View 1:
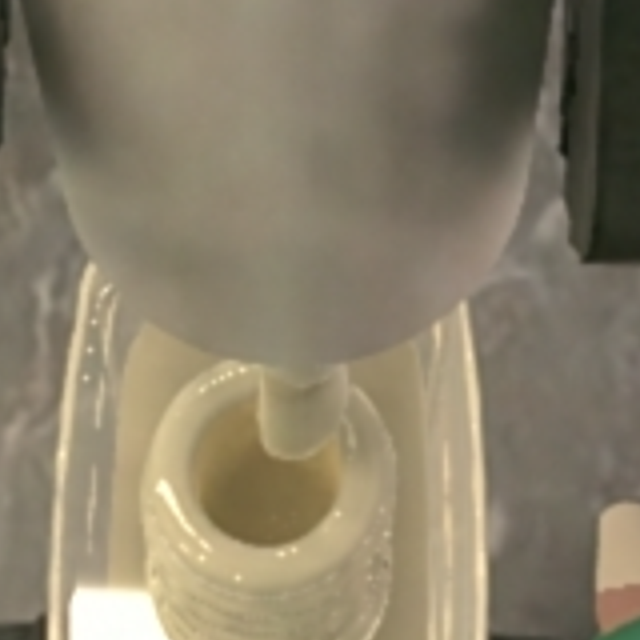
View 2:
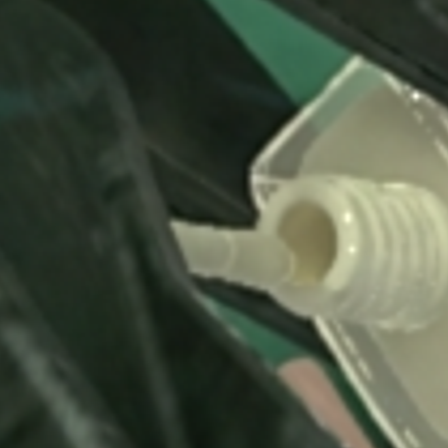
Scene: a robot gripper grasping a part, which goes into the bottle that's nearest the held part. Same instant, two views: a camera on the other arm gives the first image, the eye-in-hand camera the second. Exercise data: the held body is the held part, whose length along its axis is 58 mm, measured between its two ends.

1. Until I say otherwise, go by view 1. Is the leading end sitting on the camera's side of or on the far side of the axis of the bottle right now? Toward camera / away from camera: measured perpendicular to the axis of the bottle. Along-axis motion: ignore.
far side
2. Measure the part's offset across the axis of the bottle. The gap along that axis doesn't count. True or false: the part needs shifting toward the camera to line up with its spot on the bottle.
True
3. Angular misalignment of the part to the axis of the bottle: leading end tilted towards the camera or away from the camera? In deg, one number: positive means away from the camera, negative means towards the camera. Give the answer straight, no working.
-1.5
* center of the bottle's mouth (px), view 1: (267, 469)
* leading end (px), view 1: (305, 434)
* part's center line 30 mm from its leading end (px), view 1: (293, 110)
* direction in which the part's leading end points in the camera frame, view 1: [0.01, 0.26, 0.97]
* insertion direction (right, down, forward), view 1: [0.00, 0.23, 0.97]
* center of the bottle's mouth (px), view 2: (303, 242)
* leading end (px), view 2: (286, 263)
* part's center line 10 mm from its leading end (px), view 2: (214, 252)
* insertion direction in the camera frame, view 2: [0.59, 0.24, 0.77]
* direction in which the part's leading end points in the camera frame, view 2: [0.57, 0.23, 0.79]
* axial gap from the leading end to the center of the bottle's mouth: 1.4 mm
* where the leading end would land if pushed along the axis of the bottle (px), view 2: (296, 265)
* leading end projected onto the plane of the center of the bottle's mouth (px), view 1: (305, 445)
